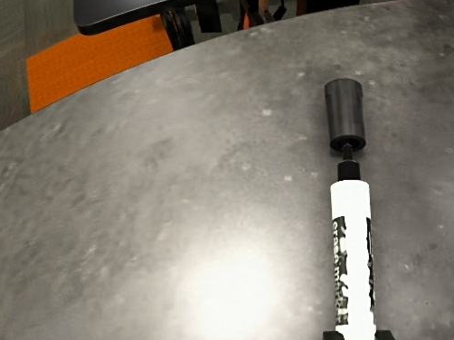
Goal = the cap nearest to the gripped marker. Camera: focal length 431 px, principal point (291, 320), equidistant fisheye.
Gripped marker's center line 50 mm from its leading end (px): (353, 254)
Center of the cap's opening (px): (348, 144)
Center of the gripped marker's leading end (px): (346, 143)
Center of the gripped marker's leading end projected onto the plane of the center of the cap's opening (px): (346, 138)
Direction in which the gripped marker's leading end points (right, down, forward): [-0.02, -1.00, 0.08]
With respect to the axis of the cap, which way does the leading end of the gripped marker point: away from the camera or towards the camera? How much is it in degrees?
Towards, 2.3 deg
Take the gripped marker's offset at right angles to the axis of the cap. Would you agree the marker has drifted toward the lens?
Yes
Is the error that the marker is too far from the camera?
No
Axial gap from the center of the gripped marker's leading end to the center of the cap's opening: 2.5 mm
